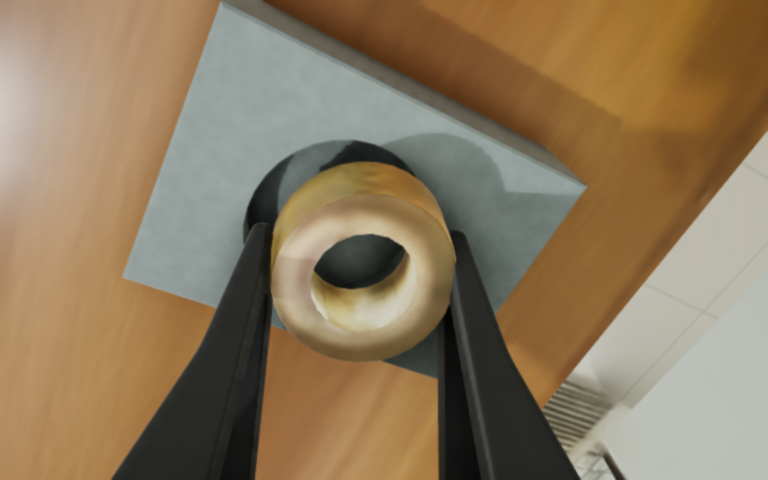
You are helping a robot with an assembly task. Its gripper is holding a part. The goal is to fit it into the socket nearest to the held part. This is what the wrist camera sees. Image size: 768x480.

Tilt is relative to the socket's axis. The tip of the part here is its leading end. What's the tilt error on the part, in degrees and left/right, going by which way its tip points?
4.3° right

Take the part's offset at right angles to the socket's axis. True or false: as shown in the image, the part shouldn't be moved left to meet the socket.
False

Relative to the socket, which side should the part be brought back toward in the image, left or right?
Left

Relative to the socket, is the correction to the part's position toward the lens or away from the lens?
Toward the lens

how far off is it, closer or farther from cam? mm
farther, 3.3 mm
